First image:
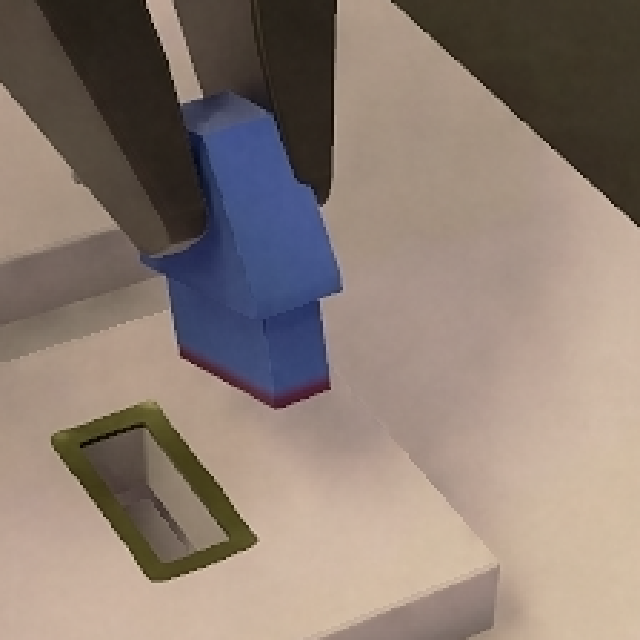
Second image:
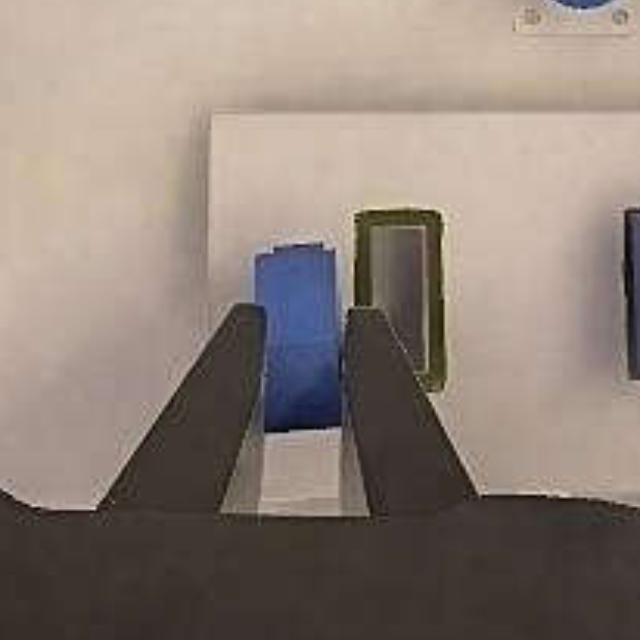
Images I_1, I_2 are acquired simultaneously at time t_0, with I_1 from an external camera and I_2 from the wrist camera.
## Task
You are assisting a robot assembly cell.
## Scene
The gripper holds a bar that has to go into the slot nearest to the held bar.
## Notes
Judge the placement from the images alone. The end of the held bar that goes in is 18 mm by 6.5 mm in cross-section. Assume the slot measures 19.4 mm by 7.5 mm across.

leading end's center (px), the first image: (253, 372)
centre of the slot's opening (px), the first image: (153, 490)
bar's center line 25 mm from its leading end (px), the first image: (218, 125)
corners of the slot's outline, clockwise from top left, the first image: (75, 443), (144, 420), (233, 538), (162, 565)
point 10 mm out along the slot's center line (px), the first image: (149, 412)
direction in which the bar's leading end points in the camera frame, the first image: [0.08, 0.88, 0.47]
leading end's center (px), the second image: (306, 313)
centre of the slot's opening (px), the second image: (399, 298)
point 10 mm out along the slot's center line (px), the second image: (404, 297)
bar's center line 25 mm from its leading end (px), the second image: (299, 381)
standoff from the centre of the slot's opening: 9 mm
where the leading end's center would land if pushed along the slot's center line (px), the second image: (307, 314)
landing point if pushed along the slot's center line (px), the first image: (254, 440)
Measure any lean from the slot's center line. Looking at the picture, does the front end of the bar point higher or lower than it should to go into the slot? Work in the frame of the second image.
higher
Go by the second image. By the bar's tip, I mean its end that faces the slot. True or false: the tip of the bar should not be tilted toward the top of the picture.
True
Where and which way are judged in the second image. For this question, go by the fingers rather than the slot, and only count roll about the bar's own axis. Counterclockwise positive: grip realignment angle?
-8°
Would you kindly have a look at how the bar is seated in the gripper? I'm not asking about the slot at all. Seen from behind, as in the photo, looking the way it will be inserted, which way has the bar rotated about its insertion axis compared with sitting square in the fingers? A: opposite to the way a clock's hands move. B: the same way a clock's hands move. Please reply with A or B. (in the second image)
A
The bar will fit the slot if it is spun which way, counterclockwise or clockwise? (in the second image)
clockwise
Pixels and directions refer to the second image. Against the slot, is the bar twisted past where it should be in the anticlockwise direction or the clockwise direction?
anticlockwise
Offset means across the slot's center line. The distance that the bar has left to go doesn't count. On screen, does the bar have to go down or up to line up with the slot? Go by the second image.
Up
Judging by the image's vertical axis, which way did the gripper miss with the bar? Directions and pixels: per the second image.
Down
